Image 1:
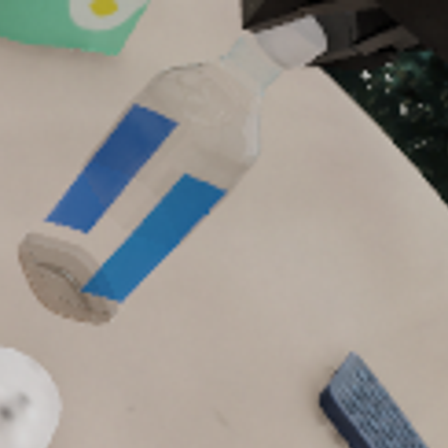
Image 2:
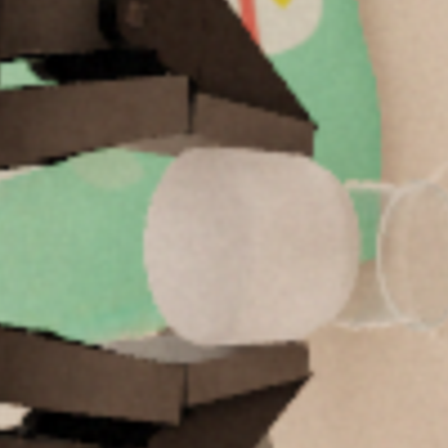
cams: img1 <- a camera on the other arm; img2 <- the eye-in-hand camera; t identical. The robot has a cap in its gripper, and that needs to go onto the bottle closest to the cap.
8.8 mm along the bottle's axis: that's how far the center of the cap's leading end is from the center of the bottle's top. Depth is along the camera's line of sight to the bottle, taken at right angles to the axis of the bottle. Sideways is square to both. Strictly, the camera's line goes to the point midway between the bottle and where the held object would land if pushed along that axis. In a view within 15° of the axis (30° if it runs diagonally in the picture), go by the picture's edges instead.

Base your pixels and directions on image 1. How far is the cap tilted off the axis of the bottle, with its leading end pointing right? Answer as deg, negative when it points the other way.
-10
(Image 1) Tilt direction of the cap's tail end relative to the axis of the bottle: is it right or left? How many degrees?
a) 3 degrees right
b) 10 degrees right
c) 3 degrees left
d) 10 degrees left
b
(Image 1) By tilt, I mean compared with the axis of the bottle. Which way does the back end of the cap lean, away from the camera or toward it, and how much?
Toward the camera, 12 degrees.
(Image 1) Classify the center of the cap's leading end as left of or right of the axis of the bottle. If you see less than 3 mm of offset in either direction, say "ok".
ok
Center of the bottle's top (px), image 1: [260, 55]
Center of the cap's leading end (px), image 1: [272, 45]
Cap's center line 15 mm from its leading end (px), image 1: [292, 31]
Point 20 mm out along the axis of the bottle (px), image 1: [282, 29]
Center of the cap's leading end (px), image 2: [303, 246]
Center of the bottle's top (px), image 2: [345, 255]
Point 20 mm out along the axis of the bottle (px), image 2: [246, 255]
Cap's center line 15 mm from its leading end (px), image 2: [238, 245]
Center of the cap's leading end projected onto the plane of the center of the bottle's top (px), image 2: [346, 246]
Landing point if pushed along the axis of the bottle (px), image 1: [262, 56]
